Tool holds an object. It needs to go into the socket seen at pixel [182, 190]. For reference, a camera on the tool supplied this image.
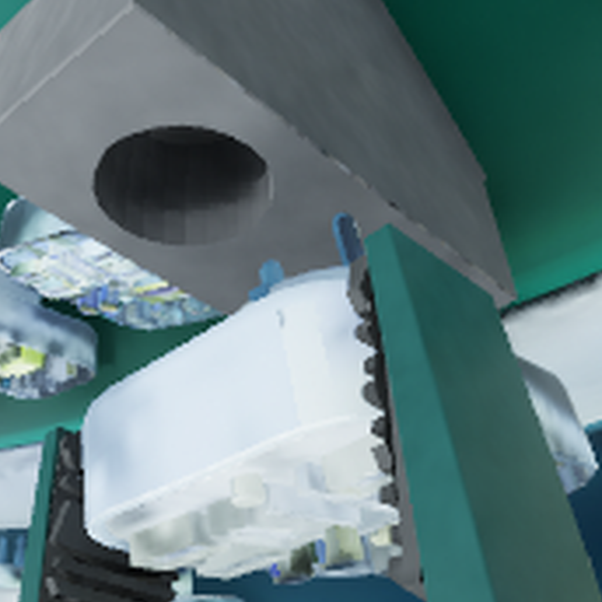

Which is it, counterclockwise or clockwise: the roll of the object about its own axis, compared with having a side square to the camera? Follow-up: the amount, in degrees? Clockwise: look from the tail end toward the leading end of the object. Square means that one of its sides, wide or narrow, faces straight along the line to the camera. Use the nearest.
Counterclockwise, 32°
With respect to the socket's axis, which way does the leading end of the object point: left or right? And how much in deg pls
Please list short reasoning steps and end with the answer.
Leading end at (304, 239)
50 mm back along its center line: (359, 470)
If it were straight, that would be at (325, 472)
The difference has a component of 34.1 px right
At about 6.09 px/mm, that's 34.1 / 6.09 = 5.6 mm
Its tail end leans asin(5.6 / 50) = 6° that way, so its leading end points left
=> Left, 6°
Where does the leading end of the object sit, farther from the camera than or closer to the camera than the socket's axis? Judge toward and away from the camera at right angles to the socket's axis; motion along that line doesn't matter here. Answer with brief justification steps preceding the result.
Leading end at (304, 239), socket at (182, 190)
Gap along the axis ≈ 18.5 mm
Pushed straight in, it lands at (298, 172)
Its miss has a component of 14.6 px closer to the camera
Scale that way ≈ 3.07 px/mm
Offset = 14.6 / 3.07 = 4.8 mm
=> Closer
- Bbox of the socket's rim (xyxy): [92, 125, 273, 246]
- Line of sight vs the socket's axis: 48°
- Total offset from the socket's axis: 25.6 mm
